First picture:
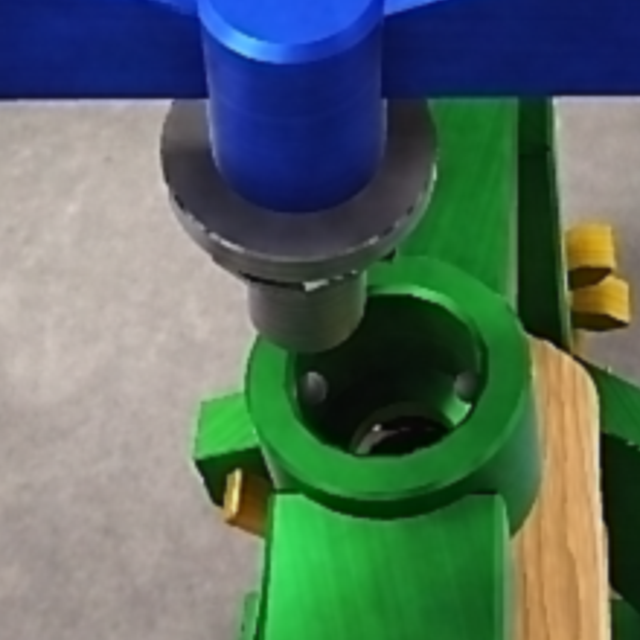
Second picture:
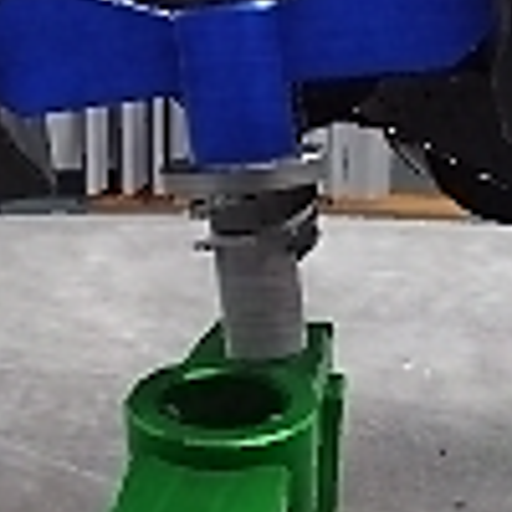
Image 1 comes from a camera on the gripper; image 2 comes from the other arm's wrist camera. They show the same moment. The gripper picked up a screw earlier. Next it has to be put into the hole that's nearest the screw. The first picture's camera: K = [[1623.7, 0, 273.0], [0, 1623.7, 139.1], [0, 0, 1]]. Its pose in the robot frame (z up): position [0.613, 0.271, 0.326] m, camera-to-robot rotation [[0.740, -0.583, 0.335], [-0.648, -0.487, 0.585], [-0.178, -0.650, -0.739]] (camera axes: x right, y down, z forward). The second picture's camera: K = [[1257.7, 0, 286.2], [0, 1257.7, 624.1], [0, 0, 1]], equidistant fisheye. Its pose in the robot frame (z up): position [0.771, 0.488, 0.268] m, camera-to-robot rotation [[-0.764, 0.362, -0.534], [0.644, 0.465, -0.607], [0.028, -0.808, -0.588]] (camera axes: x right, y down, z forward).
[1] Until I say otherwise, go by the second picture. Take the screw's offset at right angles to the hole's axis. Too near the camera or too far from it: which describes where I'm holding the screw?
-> Too near the camera.
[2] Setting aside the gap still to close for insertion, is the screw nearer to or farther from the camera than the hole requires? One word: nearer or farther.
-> nearer
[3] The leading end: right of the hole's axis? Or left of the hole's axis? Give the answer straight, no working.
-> right
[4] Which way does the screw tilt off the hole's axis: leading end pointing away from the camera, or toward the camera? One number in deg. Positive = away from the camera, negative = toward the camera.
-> -8
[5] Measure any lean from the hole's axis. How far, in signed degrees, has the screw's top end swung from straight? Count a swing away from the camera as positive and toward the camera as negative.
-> +8°
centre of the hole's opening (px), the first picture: [384, 367]
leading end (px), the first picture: [306, 307]
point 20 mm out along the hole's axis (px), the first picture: [357, 252]
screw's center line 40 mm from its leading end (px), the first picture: [295, 73]
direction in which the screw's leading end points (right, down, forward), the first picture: [0.04, 0.56, 0.83]
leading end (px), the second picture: [268, 358]
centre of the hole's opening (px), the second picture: [222, 397]
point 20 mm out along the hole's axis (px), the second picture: [223, 275]
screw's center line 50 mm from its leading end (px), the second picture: [227, 21]
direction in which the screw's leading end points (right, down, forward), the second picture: [0.11, 0.87, 0.48]
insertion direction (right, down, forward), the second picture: [-0.03, 0.81, 0.59]
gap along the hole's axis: 8 mm
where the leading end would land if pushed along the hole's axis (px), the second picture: [267, 407]
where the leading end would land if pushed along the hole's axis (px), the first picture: [318, 351]
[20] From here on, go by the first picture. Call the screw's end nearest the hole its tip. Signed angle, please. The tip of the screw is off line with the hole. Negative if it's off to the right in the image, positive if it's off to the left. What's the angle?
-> 7°
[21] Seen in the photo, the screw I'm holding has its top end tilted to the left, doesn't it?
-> No
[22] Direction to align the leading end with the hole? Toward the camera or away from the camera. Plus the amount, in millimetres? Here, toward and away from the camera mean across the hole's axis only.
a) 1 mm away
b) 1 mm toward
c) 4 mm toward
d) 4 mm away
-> c
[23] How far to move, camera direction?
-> 4 mm toward the camera.
